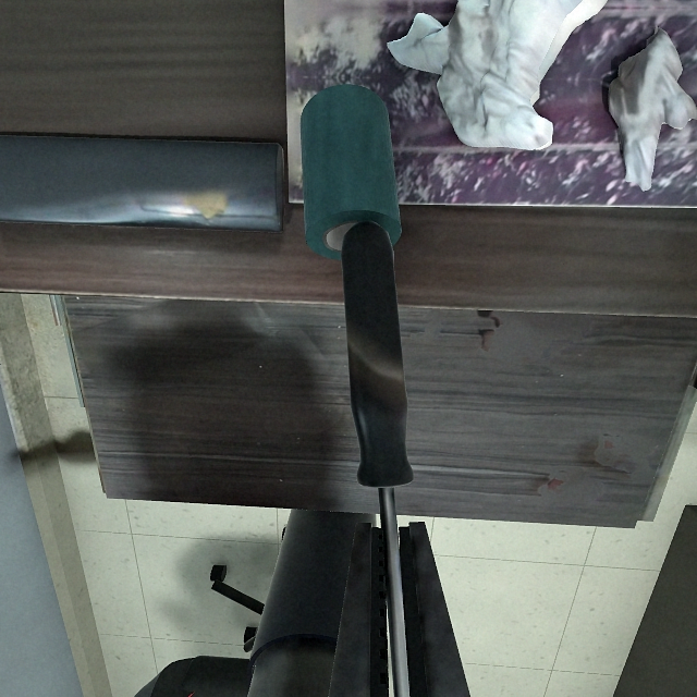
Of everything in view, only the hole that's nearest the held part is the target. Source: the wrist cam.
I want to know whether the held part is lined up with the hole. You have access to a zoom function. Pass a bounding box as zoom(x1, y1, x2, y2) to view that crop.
zoom(230, 100, 530, 400)
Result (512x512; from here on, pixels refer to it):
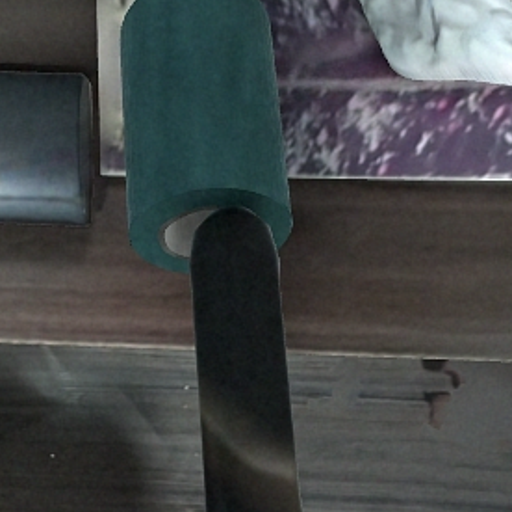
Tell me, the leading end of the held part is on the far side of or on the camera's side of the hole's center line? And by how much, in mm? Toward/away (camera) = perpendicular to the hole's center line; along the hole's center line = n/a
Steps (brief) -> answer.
Leading end at (229, 213), hole at (210, 236)
Gap along the axis ≈ 0.1 mm
Pushed straight in, it lands at (229, 213)
Its miss has a component of 20.8 px towards the camera
Scale that way ≈ 2.48 px/mm
Offset = 20.8 / 2.48 = 8.4 mm
=> Camera's side, 8.4 mm
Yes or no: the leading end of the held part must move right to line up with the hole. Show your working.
Leading end at (229, 213), hole at (210, 236)
Gap along the axis ≈ 0.1 mm
Pushed straight in, it lands at (229, 213)
Its miss has a component of 20.9 px right
Scale that way ≈ 4.61 px/mm
Offset = 20.9 / 4.61 = 4.5 mm
=> No
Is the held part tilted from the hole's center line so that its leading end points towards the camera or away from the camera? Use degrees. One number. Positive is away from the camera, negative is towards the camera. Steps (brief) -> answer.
If it were straight, the held part would be seen about 58° from end-on
It's seen about 60° from end-on
Its tail end leans 60 - 58 = 2° away from the camera, so its leading end points towards the camera
=> -2
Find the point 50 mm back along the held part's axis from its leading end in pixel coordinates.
(248, 448)
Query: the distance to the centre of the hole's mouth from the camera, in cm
14.6 cm
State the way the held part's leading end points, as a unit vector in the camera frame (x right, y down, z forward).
[-0.07, -0.98, 0.19]
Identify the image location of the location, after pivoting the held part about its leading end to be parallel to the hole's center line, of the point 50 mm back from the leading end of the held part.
(249, 447)
